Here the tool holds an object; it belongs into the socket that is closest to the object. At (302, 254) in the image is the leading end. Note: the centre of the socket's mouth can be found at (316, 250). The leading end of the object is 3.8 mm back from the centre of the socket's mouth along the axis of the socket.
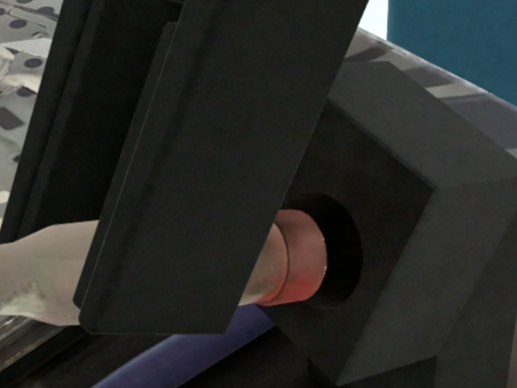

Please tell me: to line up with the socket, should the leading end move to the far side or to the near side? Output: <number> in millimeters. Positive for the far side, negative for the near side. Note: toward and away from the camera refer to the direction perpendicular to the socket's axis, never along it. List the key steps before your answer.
Leading end at (302, 254), socket at (316, 250)
Gap along the axis ≈ 3.8 mm
Pushed straight in, it lands at (318, 251)
Its miss has a component of 1.0 px to the near side
Scale that way ≈ 4.45 px/mm
Offset = 1.0 / 4.45 = 0.2 mm
=> 0.2
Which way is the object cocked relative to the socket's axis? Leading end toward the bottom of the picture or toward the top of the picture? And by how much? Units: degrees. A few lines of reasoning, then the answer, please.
Leading end at (302, 254)
50 mm back along its center line: (27, 277)
If it were straight, that would be at (50, 302)
The difference has a component of 29.0 px toward the top of the picture
At about 7.39 px/mm, that's 29.0 / 7.39 = 3.9 mm
Its tail end leans asin(3.9 / 50) = 4° that way, so its leading end points toward the bottom of the picture
=> 4° down
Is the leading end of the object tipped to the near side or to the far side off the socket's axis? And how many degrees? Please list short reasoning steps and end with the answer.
If it were straight, the object would be seen about 43° from end-on
It's seen about 49° from end-on
Its tail end leans 49 - 43 = 6° to the far side, so its leading end points to the near side
=> 6° to the near side
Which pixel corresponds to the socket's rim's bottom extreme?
(327, 309)
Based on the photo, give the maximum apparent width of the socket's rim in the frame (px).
119
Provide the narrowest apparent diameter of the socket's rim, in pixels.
87
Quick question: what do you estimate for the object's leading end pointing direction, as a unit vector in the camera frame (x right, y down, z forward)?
[0.75, -0.02, 0.66]
